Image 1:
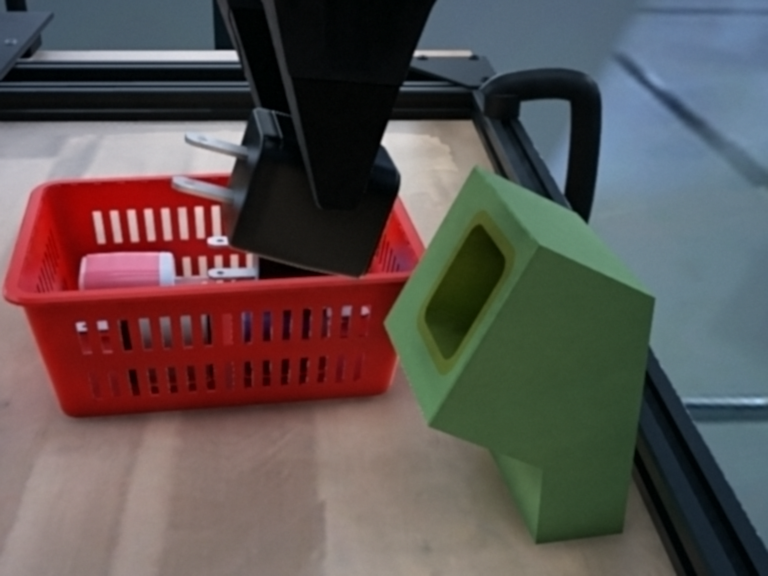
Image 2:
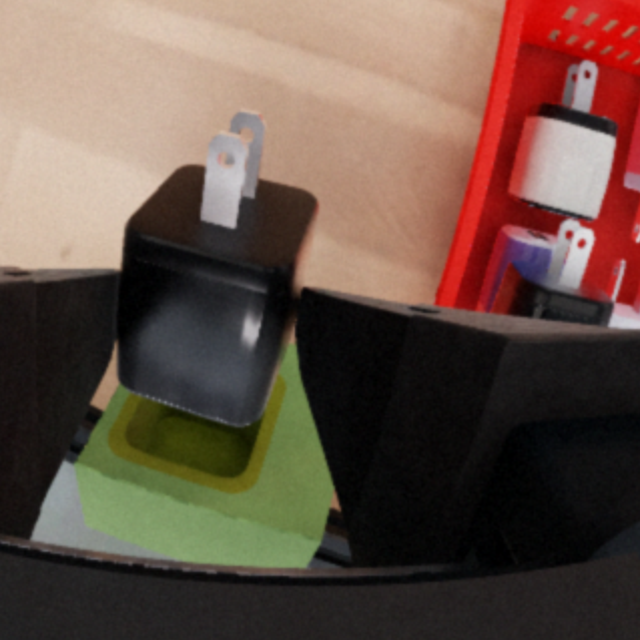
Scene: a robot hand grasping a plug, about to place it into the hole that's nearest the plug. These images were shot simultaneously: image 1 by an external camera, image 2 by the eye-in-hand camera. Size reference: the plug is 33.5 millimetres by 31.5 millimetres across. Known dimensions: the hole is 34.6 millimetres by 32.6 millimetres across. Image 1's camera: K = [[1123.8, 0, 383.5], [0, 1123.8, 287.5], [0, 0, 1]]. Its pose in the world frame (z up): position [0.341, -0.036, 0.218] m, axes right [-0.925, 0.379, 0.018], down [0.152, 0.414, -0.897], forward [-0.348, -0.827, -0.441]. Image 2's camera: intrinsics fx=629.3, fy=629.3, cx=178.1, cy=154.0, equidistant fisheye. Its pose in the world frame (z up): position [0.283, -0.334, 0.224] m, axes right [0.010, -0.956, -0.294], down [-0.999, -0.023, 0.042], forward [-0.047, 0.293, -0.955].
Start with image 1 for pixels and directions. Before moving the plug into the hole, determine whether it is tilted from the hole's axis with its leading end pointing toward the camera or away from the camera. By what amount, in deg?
toward, 2 degrees

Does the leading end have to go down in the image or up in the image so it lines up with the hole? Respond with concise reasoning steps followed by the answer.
Leading end at (376, 211), hole at (462, 290)
Gap along the axis ≈ 33.9 mm
Pushed straight in, it lands at (478, 256)
Its miss has a component of 37.1 px up in the image
Scale that way ≈ 3.48 px/mm
Offset = 37.1 / 3.48 = 10.7 mm
So: down

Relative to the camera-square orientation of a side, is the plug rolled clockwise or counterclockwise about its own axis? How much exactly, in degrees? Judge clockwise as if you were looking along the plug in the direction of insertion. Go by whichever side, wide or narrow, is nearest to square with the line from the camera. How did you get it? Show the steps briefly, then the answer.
Across its leading end, its midline runs from (358, 261) to (395, 160)
Square to the camera, that would run from (362, 266) to (391, 156)
So it's rolled about 19° clockwise
So: clockwise, 19 degrees

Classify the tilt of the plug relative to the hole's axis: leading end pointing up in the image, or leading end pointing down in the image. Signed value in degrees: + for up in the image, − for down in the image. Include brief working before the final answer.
Leading end at (376, 211)
50 mm back along its center line: (200, 165)
If it were straight, that would be at (210, 137)
The difference has a component of 29.6 px down in the image
At about 3.83 px/mm, that's 29.6 / 3.83 = 7.7 mm
Its rear end leans asin(7.7 / 50) = 9° that way, so its leading end points up in the image
So: 9

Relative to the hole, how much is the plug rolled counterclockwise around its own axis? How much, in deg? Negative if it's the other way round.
-1

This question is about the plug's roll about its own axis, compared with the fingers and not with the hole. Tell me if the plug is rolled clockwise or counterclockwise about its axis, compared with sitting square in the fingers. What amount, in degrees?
clockwise, 16 degrees
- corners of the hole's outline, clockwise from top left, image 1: (477, 218), (509, 263), (447, 366), (421, 314)
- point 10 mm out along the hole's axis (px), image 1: (433, 277)
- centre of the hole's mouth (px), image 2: (200, 412)
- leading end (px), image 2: (206, 365)
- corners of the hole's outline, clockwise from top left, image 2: (166, 349), (275, 380), (241, 483), (118, 443)
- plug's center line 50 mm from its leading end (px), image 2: (236, 153)
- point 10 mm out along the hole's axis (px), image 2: (203, 390)
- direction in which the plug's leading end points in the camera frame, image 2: [-0.08, 0.91, 0.40]
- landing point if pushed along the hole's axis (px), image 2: (196, 445)
